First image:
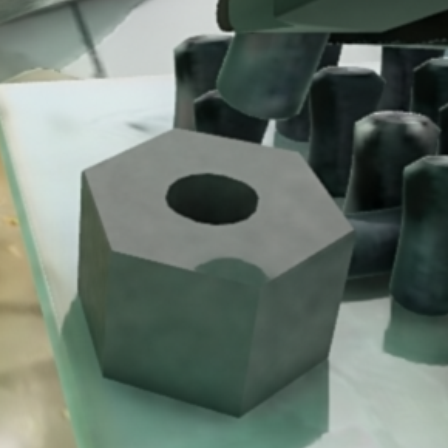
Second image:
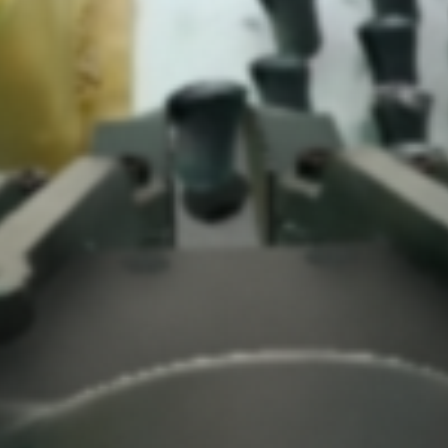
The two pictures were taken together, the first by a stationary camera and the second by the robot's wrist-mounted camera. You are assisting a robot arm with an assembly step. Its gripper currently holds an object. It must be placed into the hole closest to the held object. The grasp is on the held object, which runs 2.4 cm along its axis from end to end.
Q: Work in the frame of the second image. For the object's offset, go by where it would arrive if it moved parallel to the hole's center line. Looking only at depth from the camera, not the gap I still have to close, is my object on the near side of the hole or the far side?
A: It's on the near side.

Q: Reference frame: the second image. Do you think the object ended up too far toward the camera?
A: Yes

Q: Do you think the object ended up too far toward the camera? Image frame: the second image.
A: Yes

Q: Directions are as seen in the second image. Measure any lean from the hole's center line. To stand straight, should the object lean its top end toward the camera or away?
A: away

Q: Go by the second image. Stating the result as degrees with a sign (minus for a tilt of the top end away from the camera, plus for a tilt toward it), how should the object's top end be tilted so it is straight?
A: -4°

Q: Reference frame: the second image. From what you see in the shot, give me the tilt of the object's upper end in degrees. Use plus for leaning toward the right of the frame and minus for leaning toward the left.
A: 12°

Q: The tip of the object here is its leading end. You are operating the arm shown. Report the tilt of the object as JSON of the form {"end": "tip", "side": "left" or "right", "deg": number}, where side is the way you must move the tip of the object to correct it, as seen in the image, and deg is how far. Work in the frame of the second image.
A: {"end": "tip", "side": "right", "deg": 12}
